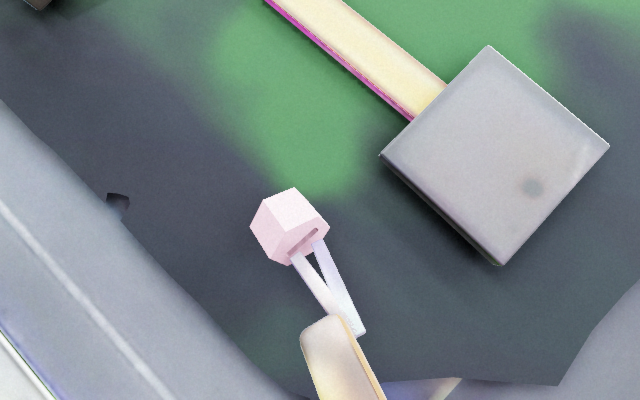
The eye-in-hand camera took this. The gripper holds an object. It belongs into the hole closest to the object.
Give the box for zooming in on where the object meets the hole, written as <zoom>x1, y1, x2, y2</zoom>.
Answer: <zoom>210, 180, 430, 400</zoom>
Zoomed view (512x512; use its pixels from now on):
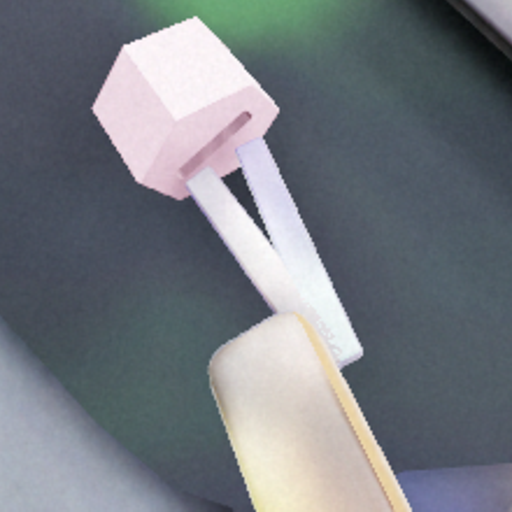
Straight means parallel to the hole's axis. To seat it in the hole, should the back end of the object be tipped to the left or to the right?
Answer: right
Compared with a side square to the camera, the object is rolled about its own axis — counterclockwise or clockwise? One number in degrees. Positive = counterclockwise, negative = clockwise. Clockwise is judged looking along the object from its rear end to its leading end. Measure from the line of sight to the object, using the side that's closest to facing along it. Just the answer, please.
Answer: 3
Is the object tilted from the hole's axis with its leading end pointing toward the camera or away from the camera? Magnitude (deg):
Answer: away, 9 deg
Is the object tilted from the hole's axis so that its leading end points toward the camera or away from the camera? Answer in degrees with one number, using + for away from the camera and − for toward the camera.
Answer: 9
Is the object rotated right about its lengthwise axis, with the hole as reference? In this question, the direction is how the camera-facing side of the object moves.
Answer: yes
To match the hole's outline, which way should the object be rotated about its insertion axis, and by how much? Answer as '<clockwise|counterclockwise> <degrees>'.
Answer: counterclockwise 11
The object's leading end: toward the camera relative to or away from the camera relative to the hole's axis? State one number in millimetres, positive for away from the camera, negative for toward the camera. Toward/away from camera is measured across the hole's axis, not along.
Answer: 0.4
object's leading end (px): (223, 158)
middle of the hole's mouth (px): (213, 145)
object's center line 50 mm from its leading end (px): (357, 431)
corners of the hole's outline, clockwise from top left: (172, 174), (245, 109), (254, 116), (183, 180)
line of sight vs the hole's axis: 62 deg
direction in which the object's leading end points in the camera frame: [-0.40, -0.61, 0.68]
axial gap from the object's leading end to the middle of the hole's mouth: 3.3 mm
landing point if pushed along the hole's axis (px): (214, 146)
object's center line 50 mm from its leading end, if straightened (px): (405, 403)
